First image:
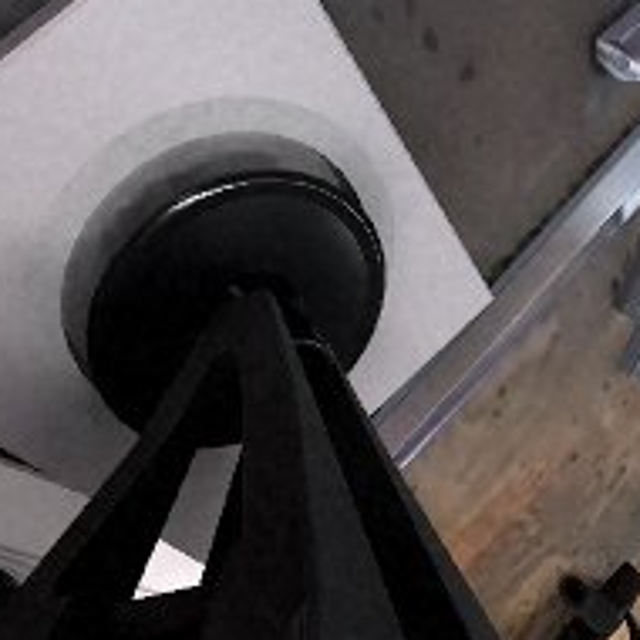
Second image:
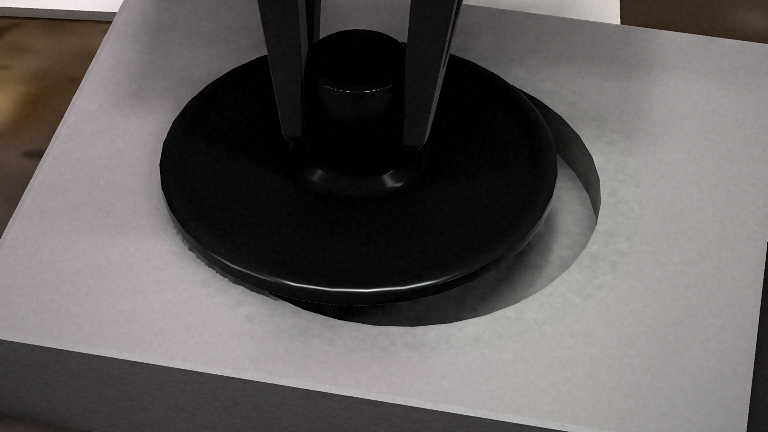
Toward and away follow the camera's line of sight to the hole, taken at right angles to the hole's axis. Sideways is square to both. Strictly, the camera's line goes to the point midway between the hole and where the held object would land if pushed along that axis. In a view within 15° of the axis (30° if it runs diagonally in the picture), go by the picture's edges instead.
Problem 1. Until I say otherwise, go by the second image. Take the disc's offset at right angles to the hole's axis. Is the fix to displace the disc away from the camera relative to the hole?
No
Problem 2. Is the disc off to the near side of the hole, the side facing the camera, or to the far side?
far
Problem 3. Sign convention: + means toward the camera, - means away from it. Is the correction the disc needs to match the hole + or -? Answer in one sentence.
The correction is +.
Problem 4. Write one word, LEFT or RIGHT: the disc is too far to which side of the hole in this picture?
LEFT
